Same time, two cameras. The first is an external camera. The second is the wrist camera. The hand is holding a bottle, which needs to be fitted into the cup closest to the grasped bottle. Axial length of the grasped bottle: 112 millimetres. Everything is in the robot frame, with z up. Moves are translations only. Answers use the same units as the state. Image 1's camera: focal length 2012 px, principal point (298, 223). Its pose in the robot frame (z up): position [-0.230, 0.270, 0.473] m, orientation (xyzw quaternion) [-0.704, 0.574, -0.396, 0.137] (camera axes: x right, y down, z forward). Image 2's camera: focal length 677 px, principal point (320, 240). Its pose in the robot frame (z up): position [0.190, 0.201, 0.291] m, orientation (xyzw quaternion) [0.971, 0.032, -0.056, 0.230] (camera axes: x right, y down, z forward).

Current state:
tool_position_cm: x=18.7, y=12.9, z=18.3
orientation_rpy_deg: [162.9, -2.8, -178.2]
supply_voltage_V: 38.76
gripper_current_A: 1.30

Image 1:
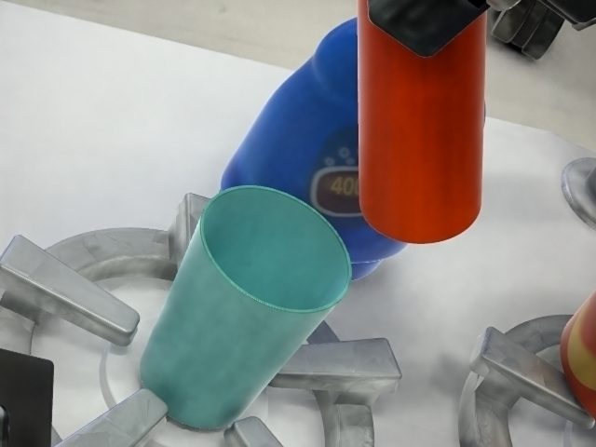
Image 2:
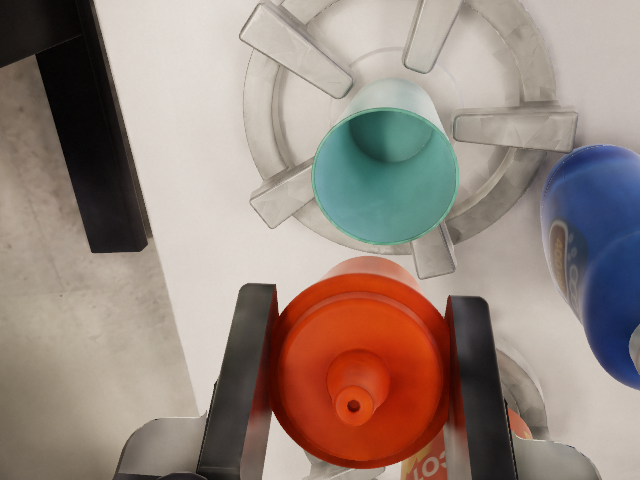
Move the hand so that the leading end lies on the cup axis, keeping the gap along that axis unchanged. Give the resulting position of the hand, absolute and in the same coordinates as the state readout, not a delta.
x=18.8, y=15.9, z=18.3
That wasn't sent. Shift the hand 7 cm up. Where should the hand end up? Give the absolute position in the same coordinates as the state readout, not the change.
x=18.7, y=12.9, z=25.3
